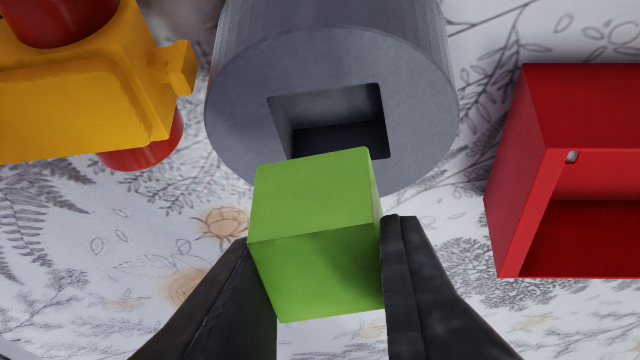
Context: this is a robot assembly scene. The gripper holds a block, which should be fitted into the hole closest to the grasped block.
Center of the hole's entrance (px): [331, 129]
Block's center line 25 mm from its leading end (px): [323, 277]
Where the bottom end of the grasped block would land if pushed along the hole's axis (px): [324, 123]
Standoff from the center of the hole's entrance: 23.5 mm
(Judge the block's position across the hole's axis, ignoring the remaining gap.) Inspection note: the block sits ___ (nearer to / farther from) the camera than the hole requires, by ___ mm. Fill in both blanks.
Nearer to, 2.1 mm
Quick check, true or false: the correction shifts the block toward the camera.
False
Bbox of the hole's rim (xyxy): [265, 81, 391, 169]
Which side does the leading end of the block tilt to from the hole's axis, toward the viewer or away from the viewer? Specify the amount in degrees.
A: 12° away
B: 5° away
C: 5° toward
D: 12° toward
A
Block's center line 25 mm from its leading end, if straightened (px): [322, 293]
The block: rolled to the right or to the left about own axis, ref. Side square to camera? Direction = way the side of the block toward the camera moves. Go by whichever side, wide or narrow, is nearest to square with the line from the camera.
Left
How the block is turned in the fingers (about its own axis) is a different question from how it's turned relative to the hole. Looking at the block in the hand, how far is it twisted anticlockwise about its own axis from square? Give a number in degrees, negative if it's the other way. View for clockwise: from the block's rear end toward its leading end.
1
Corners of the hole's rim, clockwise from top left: [265, 97], [378, 81], [391, 158], [290, 169]
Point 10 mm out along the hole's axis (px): [331, 158]
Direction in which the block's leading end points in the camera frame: [0.00, -0.62, 0.78]
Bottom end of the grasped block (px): [323, 197]
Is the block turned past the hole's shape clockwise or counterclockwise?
counterclockwise
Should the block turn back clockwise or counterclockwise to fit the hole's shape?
clockwise
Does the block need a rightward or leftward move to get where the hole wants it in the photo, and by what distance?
Rightward, 1.8 mm
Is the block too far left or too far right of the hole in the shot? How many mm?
Left, 1.8 mm
